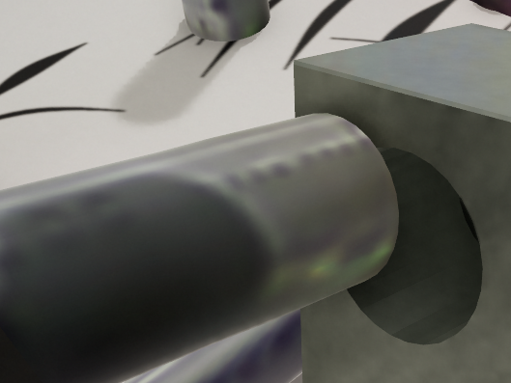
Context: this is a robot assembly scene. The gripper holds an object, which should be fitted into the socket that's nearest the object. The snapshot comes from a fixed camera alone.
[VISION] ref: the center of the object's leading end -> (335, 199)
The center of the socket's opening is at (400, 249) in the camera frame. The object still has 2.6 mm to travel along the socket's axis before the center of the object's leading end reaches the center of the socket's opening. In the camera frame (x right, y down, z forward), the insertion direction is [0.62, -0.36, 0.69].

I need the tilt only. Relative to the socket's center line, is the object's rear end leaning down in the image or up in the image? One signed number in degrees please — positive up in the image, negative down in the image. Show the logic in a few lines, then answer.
Leading end at (335, 199)
50 mm back along its center line: (39, 297)
If it were straight, that would be at (38, 304)
The difference has a component of 6.1 px up in the image
At about 8.65 px/mm, that's 6.1 / 8.65 = 0.7 mm
Its rear end leans asin(0.7 / 50) = 1° that way, so its leading end points down in the image
=> 1
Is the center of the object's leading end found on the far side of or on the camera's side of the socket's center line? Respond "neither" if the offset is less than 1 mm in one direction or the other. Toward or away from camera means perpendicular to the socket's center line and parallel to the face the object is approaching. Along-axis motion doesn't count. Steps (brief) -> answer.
Leading end at (335, 199), socket at (400, 249)
Gap along the axis ≈ 2.6 mm
Pushed straight in, it lands at (347, 195)
Its miss has a component of 30.5 px away from the camera
Scale that way ≈ 4.5 px/mm
Offset = 30.5 / 4.5 = 6.8 mm
=> Far side
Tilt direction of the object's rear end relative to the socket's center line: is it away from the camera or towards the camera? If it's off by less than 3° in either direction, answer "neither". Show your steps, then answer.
If it were straight, the object would be seen about 48° from end-on
It's seen about 47° from end-on
Its rear end leans 48 - 47 = 1° towards the camera, so its leading end points away from the camera
=> neither
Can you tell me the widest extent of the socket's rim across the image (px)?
205
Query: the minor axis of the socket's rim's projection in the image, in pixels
142
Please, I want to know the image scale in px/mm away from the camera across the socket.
4.6
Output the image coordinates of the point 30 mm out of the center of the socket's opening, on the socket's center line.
(250, 313)
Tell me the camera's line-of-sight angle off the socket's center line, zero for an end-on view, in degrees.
46
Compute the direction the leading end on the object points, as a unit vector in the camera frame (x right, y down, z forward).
[0.61, -0.35, 0.71]
